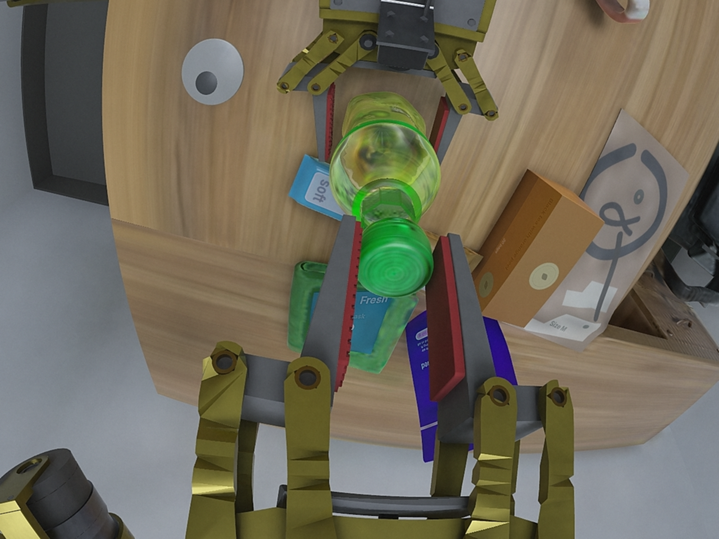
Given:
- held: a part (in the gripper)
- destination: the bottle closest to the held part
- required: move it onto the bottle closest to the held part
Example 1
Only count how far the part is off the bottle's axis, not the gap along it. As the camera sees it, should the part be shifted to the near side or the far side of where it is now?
the near side
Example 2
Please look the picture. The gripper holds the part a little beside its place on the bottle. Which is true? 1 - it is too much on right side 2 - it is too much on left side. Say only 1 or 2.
1
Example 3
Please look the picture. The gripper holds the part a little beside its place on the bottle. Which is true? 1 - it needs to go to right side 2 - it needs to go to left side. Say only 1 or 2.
2
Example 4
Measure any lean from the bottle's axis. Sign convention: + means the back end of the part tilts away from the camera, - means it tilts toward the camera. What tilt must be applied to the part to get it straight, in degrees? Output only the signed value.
-5
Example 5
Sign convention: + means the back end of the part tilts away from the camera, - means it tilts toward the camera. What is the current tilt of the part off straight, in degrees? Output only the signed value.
+5
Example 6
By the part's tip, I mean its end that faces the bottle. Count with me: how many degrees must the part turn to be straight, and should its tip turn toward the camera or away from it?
5 degrees, away from the camera.
